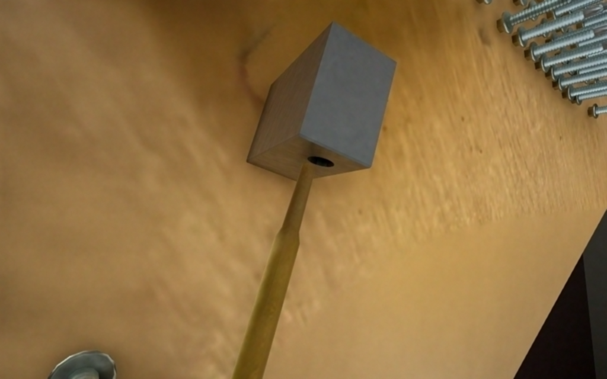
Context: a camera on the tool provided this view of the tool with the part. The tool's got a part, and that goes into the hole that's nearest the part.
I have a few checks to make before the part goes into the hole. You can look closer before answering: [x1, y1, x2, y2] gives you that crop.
[250, 120, 400, 270]
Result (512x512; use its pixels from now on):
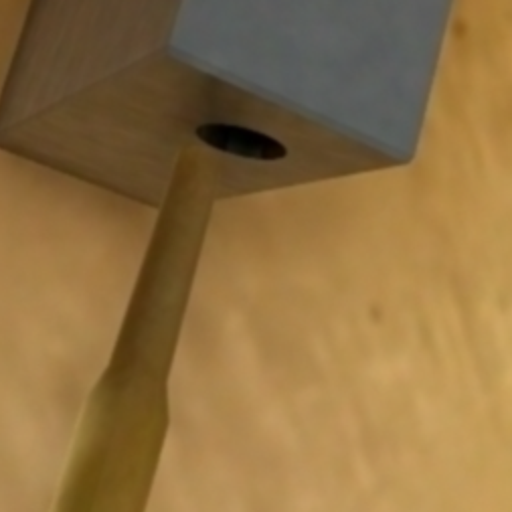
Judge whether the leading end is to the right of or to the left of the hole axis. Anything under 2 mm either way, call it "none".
left
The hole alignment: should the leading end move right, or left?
right
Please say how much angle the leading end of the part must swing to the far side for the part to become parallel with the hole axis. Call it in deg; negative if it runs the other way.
-4.9
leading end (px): (201, 155)
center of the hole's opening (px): (240, 142)
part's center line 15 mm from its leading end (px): (144, 348)
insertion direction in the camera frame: [0.27, -0.94, 0.19]
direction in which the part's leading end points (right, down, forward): [0.27, -0.92, 0.27]
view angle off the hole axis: 73.4°
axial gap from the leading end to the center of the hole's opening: 1.8 mm
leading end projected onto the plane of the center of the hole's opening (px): (207, 133)
